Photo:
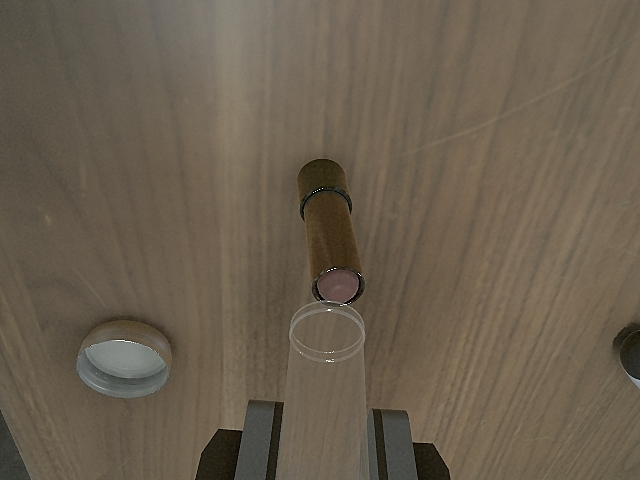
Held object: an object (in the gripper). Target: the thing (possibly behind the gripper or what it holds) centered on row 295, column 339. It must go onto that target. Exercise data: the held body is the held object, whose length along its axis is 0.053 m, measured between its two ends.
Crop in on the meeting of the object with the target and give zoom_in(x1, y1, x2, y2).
zoom_in(200, 210, 450, 460)
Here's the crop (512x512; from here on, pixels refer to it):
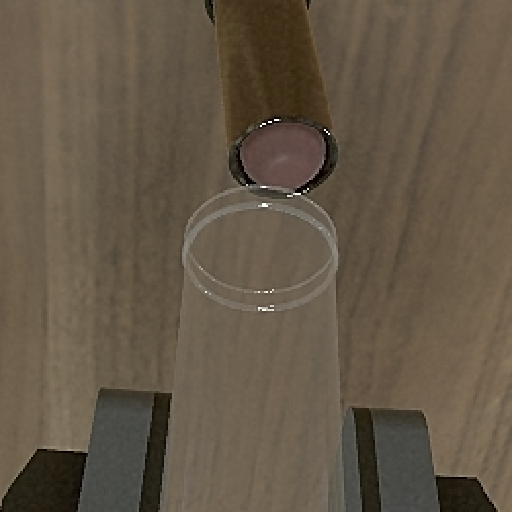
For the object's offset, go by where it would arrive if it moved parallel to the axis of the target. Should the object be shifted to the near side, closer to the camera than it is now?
No
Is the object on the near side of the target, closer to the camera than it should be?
Yes
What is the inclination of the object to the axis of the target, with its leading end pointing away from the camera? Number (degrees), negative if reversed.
1
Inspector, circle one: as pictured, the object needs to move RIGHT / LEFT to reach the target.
Right
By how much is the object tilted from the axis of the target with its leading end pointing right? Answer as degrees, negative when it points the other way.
6
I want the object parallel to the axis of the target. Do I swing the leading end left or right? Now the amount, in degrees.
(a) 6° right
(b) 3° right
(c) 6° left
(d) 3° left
c
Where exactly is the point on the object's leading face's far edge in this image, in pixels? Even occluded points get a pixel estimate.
[268, 291]
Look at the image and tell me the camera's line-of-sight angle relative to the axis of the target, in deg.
44°
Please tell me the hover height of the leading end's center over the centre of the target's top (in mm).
15.4 mm
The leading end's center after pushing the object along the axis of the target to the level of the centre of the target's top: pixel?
[250, 153]
